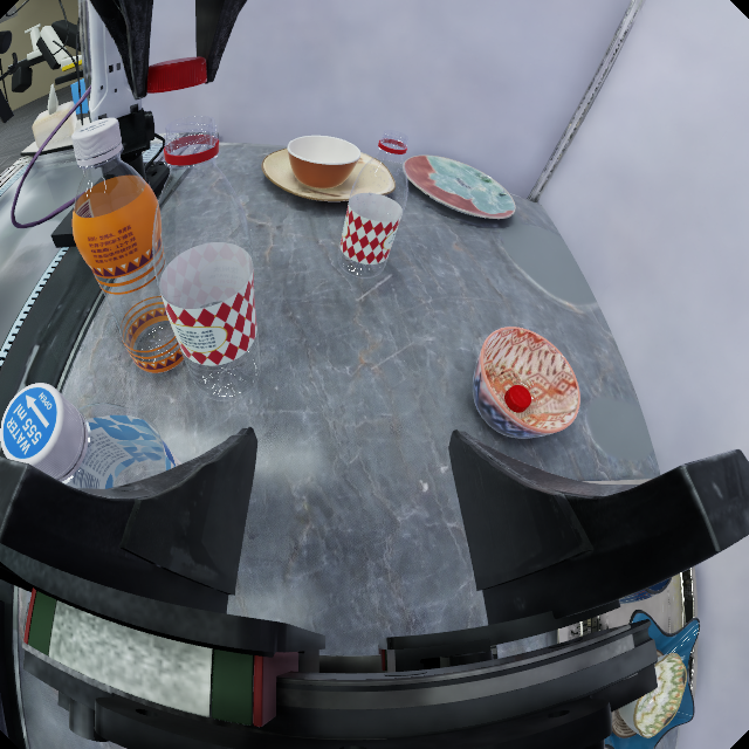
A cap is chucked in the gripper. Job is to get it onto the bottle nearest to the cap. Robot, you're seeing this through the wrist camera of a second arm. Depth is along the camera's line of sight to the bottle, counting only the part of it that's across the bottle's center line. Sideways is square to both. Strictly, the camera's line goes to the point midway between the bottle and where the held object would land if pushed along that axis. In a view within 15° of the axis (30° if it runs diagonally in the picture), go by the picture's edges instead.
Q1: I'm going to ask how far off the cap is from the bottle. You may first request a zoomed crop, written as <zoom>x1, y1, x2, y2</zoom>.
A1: <zoom>120, 30, 250, 160</zoom>
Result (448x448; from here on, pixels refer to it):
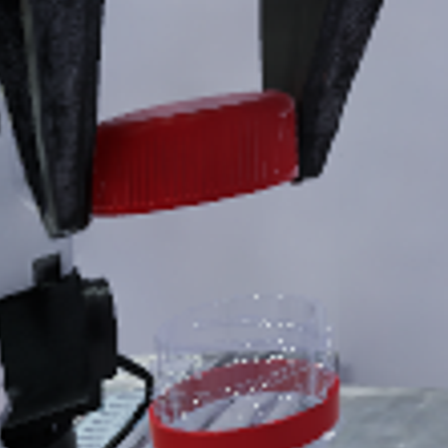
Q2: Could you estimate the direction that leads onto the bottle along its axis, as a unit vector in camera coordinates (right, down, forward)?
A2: [-0.22, 0.52, 0.83]
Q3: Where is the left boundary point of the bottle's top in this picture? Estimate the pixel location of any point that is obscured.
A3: (153, 334)
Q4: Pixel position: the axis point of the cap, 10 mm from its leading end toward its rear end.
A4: (190, 123)
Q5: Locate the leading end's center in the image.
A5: (193, 190)
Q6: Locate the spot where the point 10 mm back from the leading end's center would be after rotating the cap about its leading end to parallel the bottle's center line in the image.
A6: (192, 124)
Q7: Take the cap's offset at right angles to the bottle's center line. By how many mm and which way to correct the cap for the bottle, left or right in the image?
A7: 6 mm right
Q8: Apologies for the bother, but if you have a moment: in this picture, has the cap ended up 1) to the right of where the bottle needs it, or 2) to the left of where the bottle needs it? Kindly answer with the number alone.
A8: 2
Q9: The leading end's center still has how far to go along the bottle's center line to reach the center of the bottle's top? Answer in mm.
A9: 19 mm
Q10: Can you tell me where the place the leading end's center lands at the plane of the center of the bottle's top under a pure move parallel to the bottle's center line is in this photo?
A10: (198, 314)
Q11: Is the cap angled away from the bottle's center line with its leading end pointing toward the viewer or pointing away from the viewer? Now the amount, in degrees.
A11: toward, 4°
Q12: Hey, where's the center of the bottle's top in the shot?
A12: (240, 318)
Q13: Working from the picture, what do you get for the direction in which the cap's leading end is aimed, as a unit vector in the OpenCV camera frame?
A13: [-0.17, 0.56, 0.81]
